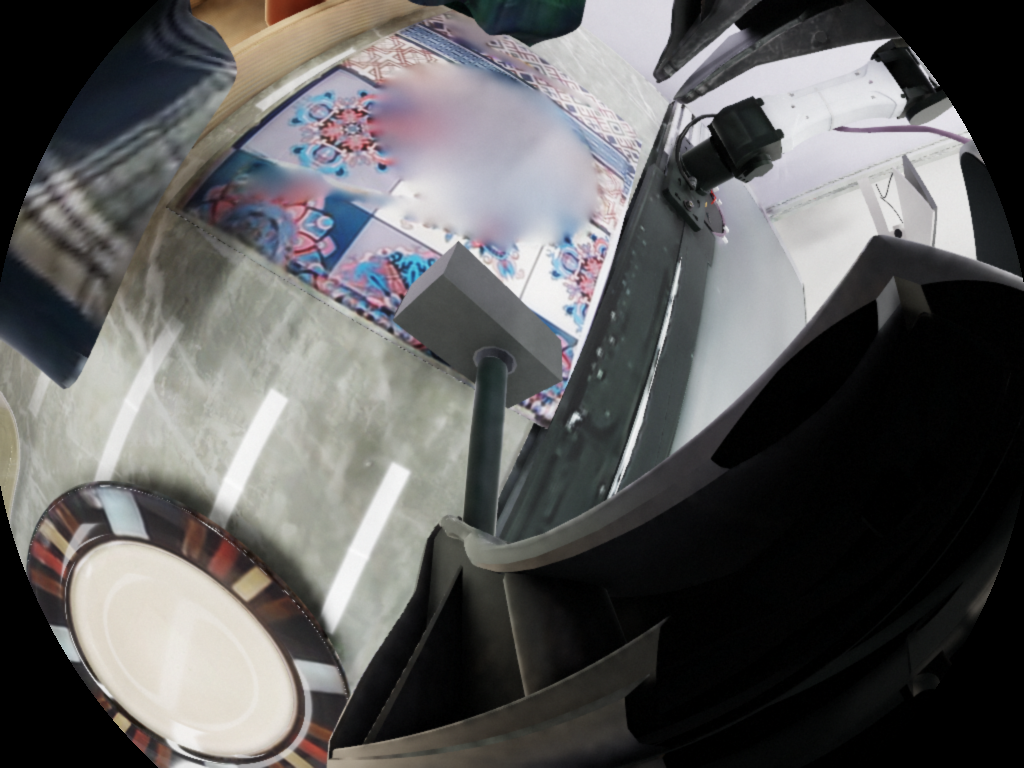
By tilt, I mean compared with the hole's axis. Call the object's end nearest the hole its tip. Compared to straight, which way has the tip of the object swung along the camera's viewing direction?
Away from the camera

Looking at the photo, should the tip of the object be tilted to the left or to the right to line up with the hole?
To the right.

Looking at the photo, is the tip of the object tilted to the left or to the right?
To the left.

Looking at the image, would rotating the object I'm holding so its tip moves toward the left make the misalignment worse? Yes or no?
Yes
